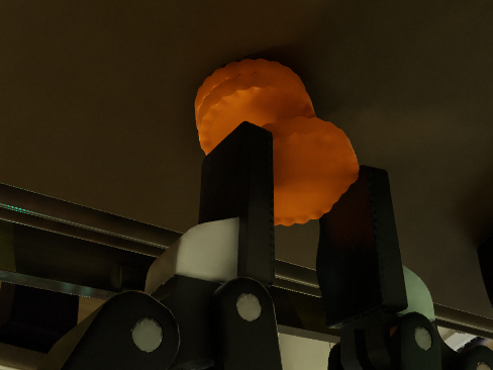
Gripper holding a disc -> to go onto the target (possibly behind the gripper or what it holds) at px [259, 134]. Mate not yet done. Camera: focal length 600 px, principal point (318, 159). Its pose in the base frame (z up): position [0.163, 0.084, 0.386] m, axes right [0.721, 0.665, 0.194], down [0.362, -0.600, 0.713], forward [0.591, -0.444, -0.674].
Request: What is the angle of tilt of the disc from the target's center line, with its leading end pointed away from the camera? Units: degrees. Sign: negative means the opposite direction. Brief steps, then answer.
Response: Leading end at (291, 164)
10 mm back along its center line: (299, 193)
If it were straight, that would be at (297, 194)
The difference has a component of 0.9 px toward the camera
At about 2.65 px/mm, that's 0.9 / 2.65 = 0.3 mm
Its rear end leans asin(0.3 / 10) = 2° that way, so its leading end points away from the camera
Final answer: +2

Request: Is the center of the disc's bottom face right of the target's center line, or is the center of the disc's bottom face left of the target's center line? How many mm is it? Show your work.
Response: Leading end at (291, 164), target at (259, 134)
Gap along the axis ≈ 14.7 mm
Pushed straight on, it lands at (282, 125)
Its miss has a component of 24.2 px right
Scale that way ≈ 3.72 px/mm
Offset = 24.2 / 3.72 = 6.5 mm
Final answer: Right, 6.5 mm

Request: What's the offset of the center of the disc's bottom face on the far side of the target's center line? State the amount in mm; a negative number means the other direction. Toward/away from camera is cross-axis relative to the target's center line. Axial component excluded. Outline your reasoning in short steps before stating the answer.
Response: Leading end at (291, 164), target at (259, 134)
Gap along the axis ≈ 14.7 mm
Pushed straight on, it lands at (282, 125)
Its miss has a component of 3.8 px toward the camera
Scale that way ≈ 2.68 px/mm
Offset = 3.8 / 2.68 = 1.4 mm
Final answer: -1.4

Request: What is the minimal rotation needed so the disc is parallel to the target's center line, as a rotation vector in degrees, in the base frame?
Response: [3, 0, 0]

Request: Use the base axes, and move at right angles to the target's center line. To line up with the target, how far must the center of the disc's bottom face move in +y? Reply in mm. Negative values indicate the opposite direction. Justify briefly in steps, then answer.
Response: Move right ≈ -6.5 mm, along [0.67, 0.74, 0.00]
Move away from the camera ≈ 1.4 mm, along [0.74, -0.67, 0.00]
y: -6.5 × 0.74 + 1.4 × -0.67 = -5.7 mm
Final answer: -5.7

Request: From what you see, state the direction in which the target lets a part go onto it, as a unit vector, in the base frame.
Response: [0.00, 0.00, -1.00]

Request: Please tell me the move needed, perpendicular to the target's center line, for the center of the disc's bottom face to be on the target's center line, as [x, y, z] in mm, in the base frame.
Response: [-3.3, -5.8, 0.0]

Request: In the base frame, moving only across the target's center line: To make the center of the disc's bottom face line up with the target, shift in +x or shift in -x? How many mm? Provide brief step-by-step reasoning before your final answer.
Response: Move right ≈ -6.5 mm, along [0.67, 0.74, 0.00]
Move away from the camera ≈ 1.4 mm, along [0.74, -0.67, 0.00]
x: -6.5 × 0.67 + 1.4 × 0.74 = -3.3 mm
Final answer: -x, 3.3 mm

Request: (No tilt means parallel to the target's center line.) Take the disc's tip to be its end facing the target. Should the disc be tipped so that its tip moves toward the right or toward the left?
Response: Its tip should move toward the right.

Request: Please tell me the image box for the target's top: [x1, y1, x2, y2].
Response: [199, 87, 317, 174]

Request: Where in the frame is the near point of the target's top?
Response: (248, 88)

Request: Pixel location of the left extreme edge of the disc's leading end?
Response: (228, 179)

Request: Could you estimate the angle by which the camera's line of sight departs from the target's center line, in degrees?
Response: 44°

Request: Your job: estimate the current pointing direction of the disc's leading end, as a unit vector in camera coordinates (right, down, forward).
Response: [-0.22, -0.68, 0.70]

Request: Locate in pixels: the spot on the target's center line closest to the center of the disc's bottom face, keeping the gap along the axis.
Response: (266, 173)
